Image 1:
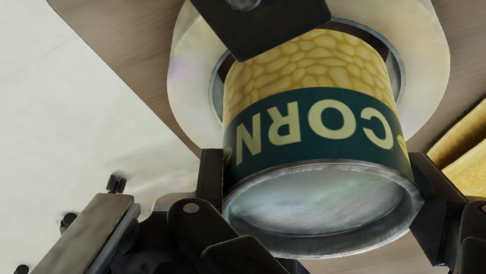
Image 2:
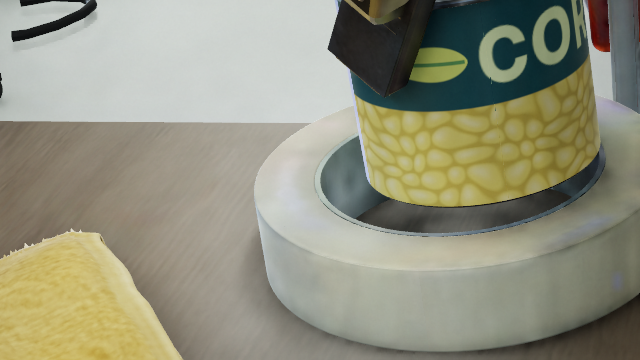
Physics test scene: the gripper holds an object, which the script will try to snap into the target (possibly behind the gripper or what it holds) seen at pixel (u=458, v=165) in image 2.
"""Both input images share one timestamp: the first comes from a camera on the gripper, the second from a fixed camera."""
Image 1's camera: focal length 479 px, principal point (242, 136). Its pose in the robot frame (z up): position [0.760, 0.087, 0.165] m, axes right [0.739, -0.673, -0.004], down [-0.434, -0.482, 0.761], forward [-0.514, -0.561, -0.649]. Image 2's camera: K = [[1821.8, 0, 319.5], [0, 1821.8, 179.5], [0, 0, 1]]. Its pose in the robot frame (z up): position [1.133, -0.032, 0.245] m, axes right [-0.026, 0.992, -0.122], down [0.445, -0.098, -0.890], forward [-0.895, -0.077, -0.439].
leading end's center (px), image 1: (304, 90)
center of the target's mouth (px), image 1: (305, 97)
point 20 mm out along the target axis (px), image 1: (309, 134)
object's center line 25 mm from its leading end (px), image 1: (309, 142)
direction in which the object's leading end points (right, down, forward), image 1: [0.00, -0.80, 0.59]
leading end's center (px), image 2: (482, 156)
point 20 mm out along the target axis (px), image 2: (451, 99)
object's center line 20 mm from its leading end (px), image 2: (472, 88)
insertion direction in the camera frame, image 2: [0.12, 0.89, 0.44]
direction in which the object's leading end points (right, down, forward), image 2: [0.17, 0.90, 0.39]
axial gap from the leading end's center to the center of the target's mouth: 4 mm
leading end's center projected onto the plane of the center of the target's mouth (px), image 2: (483, 170)
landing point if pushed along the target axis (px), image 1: (303, 83)
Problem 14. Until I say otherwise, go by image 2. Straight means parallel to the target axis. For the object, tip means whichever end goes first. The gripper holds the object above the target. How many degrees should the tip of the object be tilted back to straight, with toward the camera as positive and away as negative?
-2.5°
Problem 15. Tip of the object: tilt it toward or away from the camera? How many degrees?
Away, 2.5°
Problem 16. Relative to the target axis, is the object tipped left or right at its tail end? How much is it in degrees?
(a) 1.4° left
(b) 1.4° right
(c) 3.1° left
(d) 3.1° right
c
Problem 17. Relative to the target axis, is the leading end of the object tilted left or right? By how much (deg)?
3.1° right
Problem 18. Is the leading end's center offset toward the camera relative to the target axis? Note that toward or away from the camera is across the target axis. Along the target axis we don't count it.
yes
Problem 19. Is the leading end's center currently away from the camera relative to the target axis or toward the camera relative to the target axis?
toward
